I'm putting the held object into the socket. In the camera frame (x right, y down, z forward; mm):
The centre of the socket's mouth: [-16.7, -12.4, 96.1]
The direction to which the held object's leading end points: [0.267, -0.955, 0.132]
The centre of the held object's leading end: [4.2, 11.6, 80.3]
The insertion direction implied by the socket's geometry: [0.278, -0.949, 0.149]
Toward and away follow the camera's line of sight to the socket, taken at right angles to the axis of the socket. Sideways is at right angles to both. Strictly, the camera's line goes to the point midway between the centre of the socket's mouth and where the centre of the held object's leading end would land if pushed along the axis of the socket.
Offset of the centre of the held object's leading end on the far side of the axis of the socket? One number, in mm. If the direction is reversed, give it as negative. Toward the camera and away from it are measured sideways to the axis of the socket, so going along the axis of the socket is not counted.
-14.9

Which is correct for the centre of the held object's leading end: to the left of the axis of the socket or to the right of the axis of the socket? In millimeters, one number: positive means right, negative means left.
+25.9

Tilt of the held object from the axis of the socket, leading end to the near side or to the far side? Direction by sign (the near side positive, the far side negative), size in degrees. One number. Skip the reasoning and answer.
+1

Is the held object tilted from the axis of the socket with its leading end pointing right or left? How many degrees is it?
Left, 1 degree
